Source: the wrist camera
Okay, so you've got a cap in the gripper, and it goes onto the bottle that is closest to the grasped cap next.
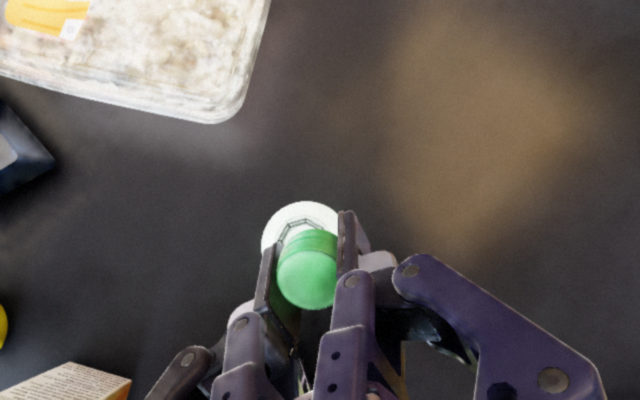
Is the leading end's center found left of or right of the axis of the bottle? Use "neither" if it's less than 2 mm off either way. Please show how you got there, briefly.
Leading end at (315, 258), bottle at (302, 243)
Gap along the axis ≈ 13.6 mm
Pushed straight on, it lands at (315, 257)
Its miss has a component of 13.2 px right
Scale that way ≈ 2.46 px/mm
Offset = 13.2 / 2.46 = 5.4 mm
Answer: right
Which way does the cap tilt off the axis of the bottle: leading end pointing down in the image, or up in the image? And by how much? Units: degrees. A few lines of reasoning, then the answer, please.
Leading end at (315, 258)
10 mm back along its center line: (313, 270)
If it were straight, that would be at (315, 258)
The difference has a component of 11.7 px down in the image
At about 2.81 px/mm, that's 11.7 / 2.81 = 4.2 mm
Its back end leans asin(4.2 / 10) = 25° that way, so its leading end points up in the image
Answer: 25° up
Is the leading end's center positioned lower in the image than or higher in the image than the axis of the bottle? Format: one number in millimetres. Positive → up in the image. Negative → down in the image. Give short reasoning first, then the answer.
Leading end at (315, 258), bottle at (302, 243)
Gap along the axis ≈ 13.6 mm
Pushed straight on, it lands at (315, 257)
Its miss has a component of 13.9 px down in the image
Scale that way ≈ 2.48 px/mm
Offset = 13.9 / 2.48 = 5.6 mm
Answer: -5.6
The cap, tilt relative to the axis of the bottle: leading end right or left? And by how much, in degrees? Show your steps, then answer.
Leading end at (315, 258)
10 mm back along its center line: (313, 270)
If it were straight, that would be at (315, 258)
The difference has a component of 2.5 px left
At about 2.79 px/mm, that's 2.5 / 2.79 = 0.9 mm
Its back end leans asin(0.9 / 10) = 5° that way, so its leading end points right
Answer: 5° right
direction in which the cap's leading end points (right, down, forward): [0.08, -0.32, 0.94]
